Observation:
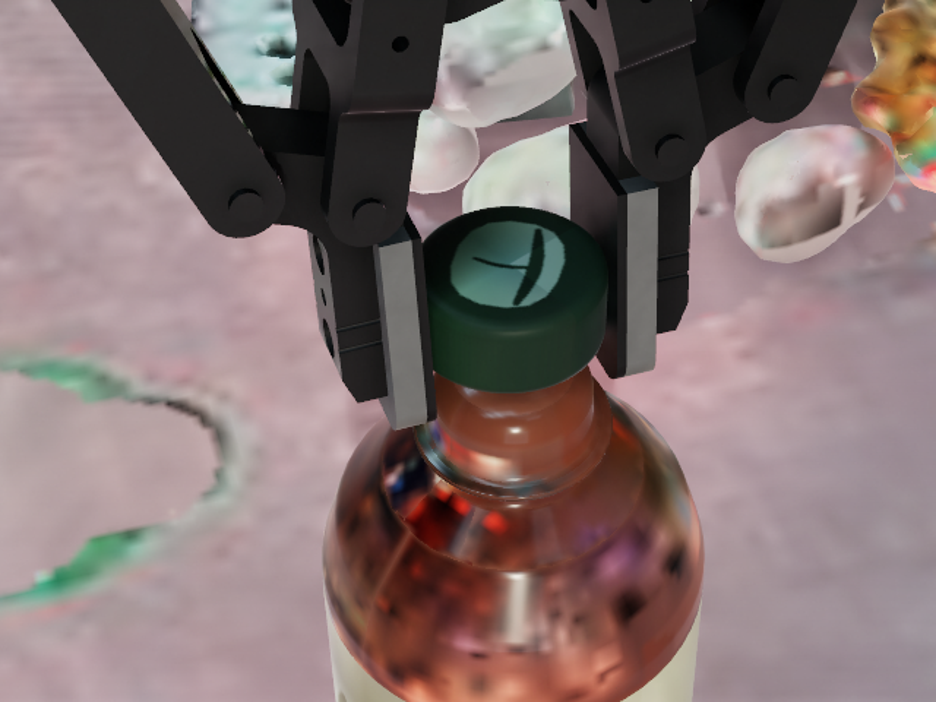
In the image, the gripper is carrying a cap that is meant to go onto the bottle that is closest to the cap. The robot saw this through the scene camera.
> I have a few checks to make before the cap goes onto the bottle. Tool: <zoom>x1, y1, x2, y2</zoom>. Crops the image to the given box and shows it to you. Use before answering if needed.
<zoom>430, 170, 700, 440</zoom>
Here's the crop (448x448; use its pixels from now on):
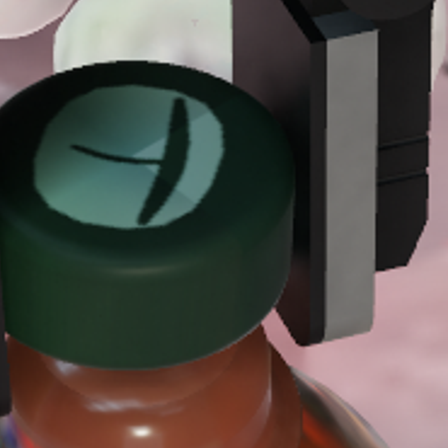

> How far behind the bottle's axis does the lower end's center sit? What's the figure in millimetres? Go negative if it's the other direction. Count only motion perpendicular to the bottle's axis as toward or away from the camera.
5.0

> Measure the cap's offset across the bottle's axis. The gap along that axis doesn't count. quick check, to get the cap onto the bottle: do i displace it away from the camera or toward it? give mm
toward the camera, 5.0 mm

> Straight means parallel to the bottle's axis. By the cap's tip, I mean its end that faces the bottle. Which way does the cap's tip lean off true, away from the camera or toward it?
Toward

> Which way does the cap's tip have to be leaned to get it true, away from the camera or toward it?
Away

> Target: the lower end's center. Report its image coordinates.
(126, 270)

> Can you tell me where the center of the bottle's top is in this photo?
(138, 320)

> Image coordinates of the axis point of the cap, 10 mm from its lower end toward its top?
(127, 196)

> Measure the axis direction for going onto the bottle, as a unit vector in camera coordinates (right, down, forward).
[0.00, 0.66, 0.75]

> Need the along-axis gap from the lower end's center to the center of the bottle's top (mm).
1.8

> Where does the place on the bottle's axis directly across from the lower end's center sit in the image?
(138, 308)

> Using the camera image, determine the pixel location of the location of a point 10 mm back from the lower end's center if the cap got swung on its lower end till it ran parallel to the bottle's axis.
(127, 199)

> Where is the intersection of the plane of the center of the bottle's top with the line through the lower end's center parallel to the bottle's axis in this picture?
(126, 282)
